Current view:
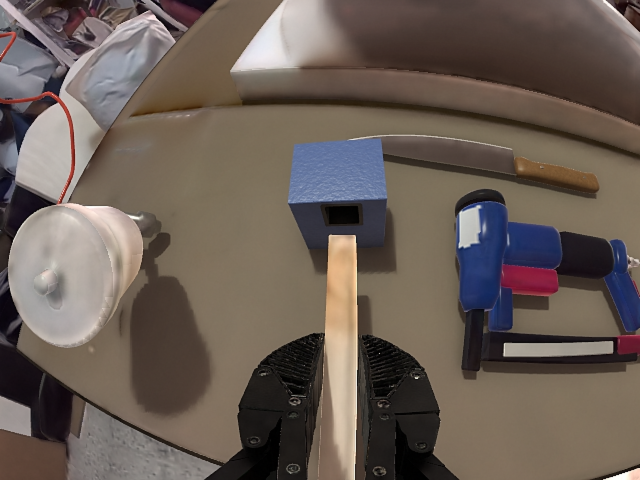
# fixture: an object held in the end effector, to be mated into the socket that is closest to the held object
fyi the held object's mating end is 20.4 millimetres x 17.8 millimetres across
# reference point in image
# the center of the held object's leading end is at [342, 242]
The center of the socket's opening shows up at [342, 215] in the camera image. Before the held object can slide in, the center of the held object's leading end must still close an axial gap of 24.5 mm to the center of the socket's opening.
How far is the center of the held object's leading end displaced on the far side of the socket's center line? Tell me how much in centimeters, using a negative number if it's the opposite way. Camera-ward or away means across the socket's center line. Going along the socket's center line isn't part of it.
-0.61
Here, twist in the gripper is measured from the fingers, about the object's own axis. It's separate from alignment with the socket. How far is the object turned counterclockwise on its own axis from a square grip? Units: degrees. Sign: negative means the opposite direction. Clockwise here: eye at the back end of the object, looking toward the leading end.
+2
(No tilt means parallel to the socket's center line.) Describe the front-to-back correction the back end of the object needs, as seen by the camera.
Leaning away from the camera
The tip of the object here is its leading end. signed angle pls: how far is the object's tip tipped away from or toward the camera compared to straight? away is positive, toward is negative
+8°
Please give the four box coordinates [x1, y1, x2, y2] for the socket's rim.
[324, 205, 359, 224]
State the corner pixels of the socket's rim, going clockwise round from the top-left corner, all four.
[324, 206], [358, 205], [359, 223], [328, 224]
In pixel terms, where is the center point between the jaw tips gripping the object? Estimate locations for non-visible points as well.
[340, 354]
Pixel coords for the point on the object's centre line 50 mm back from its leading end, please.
[341, 312]
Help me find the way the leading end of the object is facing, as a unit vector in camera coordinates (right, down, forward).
[0.05, -0.83, 0.56]
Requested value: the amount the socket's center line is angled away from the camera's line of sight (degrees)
60°
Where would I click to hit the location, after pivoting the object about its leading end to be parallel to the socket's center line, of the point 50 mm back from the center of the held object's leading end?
[342, 316]
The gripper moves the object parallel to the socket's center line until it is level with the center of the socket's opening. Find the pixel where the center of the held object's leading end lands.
[342, 211]
